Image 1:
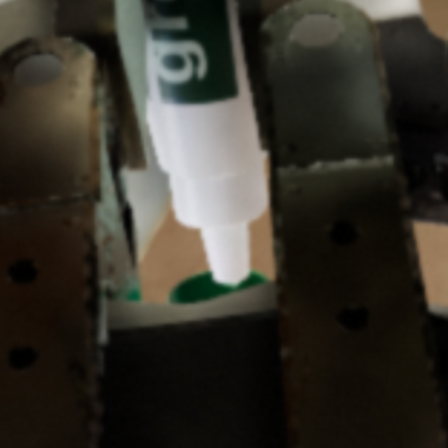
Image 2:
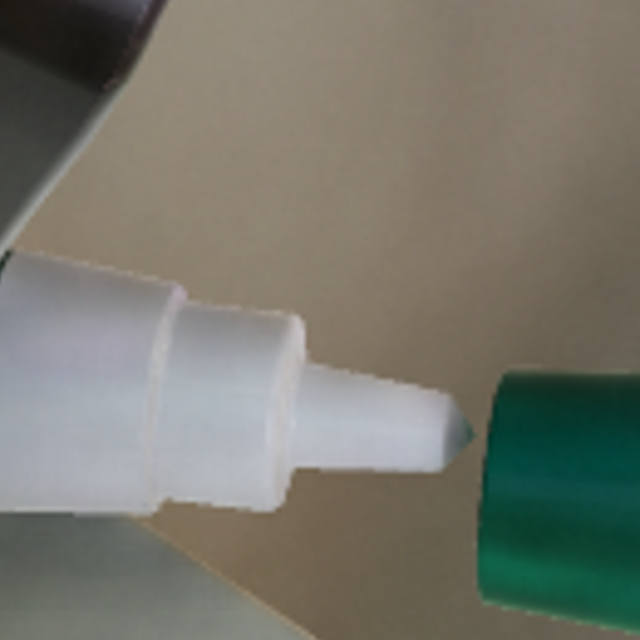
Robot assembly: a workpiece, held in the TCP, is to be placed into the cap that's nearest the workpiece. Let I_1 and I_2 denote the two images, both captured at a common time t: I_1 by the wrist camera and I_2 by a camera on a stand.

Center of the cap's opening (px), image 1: (219, 289)
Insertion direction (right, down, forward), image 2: [0.97, 0.09, -0.22]
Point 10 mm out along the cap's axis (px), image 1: (211, 226)
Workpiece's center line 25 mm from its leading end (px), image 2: (95, 389)

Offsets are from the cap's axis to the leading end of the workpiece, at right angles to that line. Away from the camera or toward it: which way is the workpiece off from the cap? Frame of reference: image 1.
toward
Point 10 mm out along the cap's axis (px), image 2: (336, 468)
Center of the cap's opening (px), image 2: (491, 485)
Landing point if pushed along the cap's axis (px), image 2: (495, 438)
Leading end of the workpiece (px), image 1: (232, 287)

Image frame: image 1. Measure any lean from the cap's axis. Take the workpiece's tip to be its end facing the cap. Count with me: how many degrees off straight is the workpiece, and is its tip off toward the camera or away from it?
2 degrees, away from the camera.

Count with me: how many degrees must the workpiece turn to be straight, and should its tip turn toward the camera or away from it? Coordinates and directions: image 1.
2 degrees, toward the camera.
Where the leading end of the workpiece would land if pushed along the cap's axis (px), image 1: (233, 295)
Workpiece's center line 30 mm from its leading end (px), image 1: (205, 89)
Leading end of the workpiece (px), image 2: (476, 436)
